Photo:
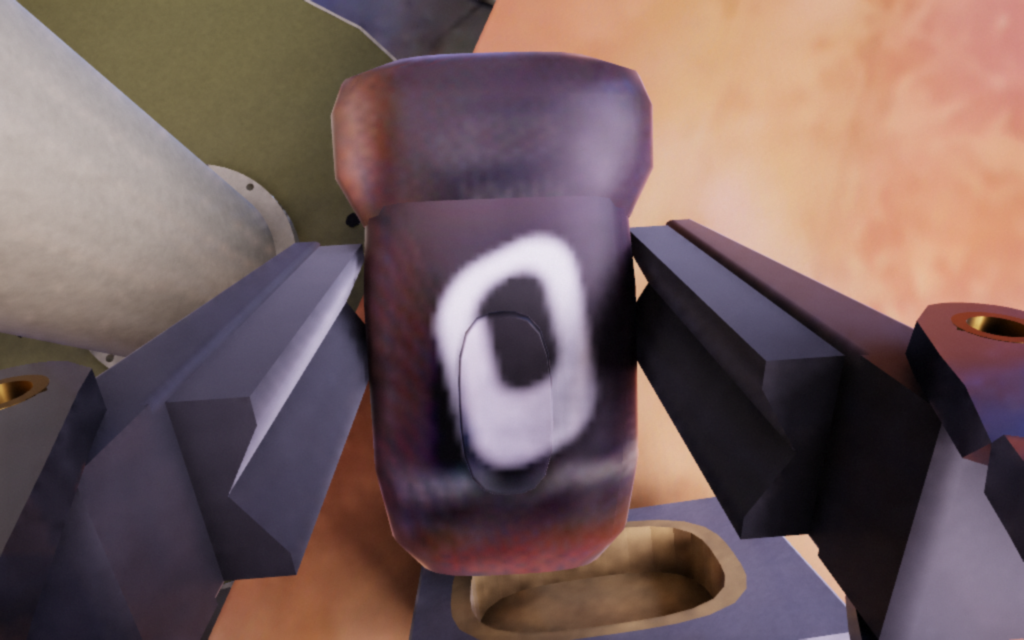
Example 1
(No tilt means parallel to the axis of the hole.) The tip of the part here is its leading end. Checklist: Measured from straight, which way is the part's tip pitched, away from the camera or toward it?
The tip is pitched 5.8° toward the camera.

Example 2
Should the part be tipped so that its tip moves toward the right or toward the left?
Its tip should move toward the right.

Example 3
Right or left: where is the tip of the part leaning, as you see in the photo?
left

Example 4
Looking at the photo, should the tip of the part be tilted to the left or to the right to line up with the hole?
To the right.

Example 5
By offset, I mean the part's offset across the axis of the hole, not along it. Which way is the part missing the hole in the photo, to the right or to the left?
It's missing it to the left.

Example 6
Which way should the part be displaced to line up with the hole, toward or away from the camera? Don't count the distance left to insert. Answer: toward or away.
toward
